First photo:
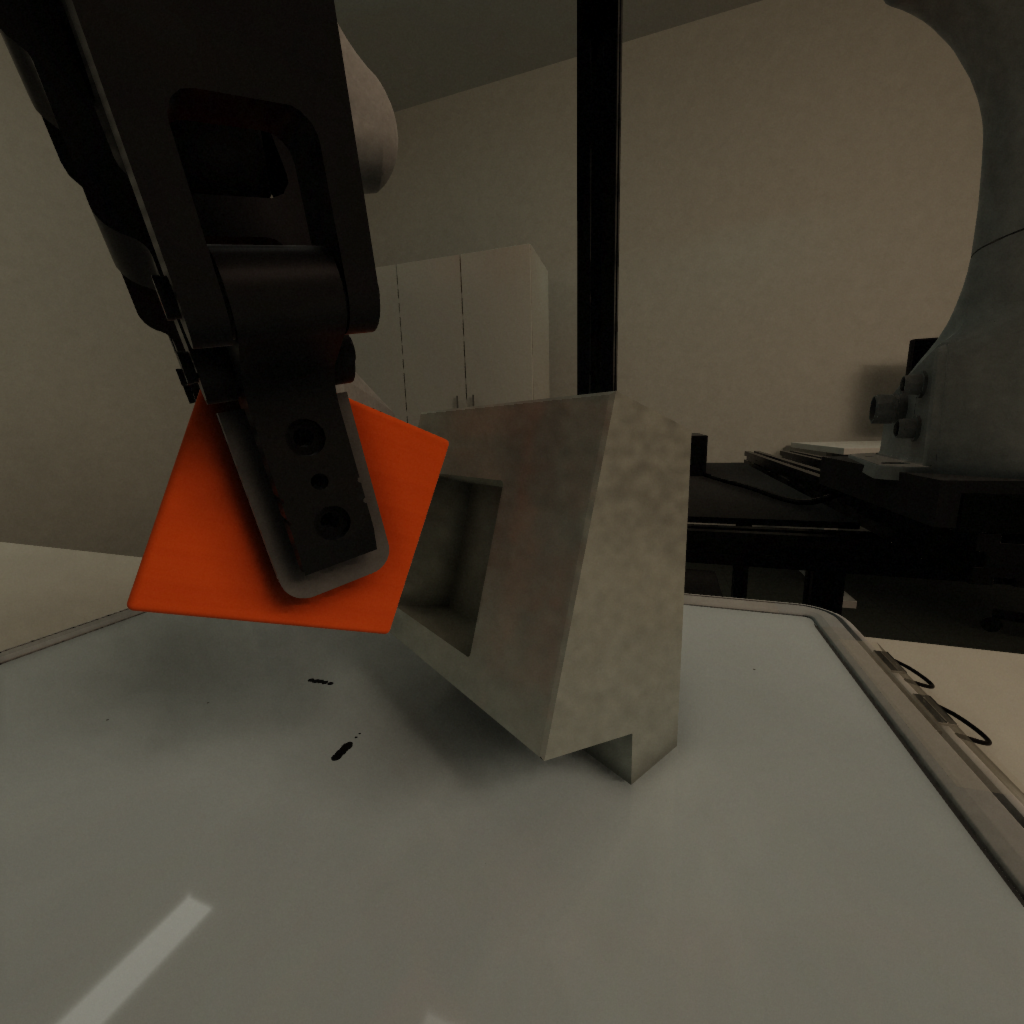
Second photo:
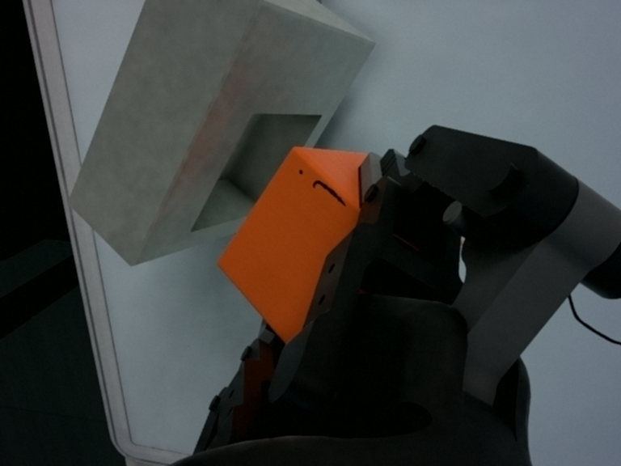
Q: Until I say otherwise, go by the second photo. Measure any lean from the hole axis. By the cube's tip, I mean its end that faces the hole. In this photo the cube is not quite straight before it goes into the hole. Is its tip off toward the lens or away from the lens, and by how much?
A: Away from the lens, 5°
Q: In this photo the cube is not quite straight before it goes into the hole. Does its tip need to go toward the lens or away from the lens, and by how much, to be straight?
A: Toward the lens, 5°
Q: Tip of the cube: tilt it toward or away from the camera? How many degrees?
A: Toward, 5°
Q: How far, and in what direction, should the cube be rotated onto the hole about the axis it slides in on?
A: 2 degrees counterclockwise
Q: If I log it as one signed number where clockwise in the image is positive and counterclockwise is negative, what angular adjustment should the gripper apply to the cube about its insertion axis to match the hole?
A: -2°
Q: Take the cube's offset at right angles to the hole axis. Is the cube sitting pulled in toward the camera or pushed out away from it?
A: Pulled in toward the camera, 7.9 mm.
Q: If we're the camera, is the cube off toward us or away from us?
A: toward us
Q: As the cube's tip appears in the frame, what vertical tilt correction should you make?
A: Tip tilted down
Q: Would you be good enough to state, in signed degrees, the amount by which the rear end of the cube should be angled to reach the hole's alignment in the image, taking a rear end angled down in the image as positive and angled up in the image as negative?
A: -5°
